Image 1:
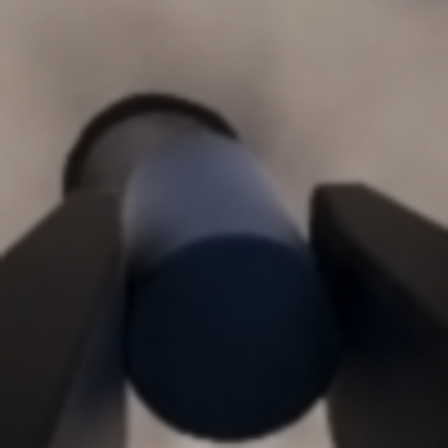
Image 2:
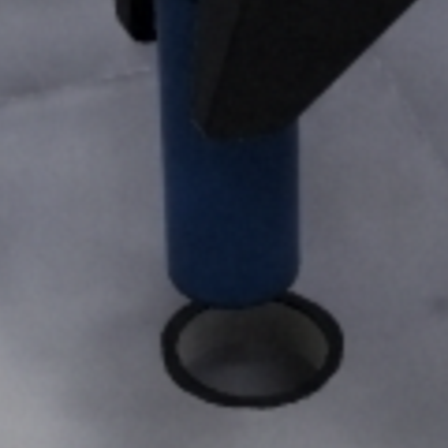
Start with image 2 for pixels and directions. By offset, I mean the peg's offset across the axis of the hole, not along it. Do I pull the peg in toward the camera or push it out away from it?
Pull it in toward the camera, 3.0 mm.
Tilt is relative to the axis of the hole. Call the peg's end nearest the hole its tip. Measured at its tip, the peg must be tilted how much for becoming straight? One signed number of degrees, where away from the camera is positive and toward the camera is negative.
-2.8°
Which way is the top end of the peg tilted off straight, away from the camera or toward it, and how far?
Toward the camera, 2.8 degrees
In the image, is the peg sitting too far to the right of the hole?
No
